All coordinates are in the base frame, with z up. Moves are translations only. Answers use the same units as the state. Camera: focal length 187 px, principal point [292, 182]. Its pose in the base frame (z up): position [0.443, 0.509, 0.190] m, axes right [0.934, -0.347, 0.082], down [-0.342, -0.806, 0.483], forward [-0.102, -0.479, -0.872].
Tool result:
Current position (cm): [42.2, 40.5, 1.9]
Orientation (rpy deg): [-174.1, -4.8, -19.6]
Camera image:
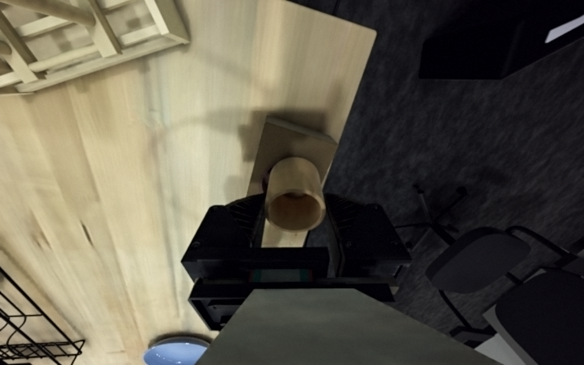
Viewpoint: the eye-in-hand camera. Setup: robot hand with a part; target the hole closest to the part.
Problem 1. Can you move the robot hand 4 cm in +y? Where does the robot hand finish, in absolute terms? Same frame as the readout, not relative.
[42.2, 44.5, 1.9]
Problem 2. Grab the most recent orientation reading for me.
[-174.1, -4.8, -19.6]
